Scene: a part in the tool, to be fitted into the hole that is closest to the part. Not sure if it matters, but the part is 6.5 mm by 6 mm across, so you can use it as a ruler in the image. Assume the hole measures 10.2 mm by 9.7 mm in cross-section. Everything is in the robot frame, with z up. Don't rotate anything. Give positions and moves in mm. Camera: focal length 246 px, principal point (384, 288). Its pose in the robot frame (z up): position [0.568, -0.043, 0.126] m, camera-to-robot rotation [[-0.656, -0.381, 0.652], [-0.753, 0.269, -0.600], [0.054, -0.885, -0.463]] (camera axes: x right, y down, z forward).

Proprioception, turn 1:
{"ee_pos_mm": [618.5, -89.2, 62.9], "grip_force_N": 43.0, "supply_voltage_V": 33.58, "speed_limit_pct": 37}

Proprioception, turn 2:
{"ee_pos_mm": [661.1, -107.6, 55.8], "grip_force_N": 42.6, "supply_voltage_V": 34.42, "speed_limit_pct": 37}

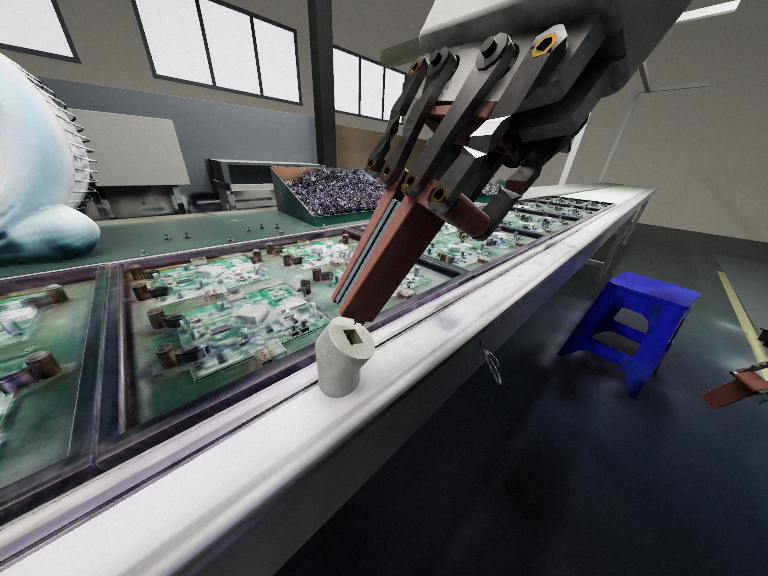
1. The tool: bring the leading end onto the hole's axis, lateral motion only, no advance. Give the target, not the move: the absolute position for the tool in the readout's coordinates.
[656.0, -105.5, 54.5]

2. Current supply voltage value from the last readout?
34.42 V

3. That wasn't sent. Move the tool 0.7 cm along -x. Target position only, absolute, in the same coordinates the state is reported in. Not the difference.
[654.1, -107.6, 55.8]
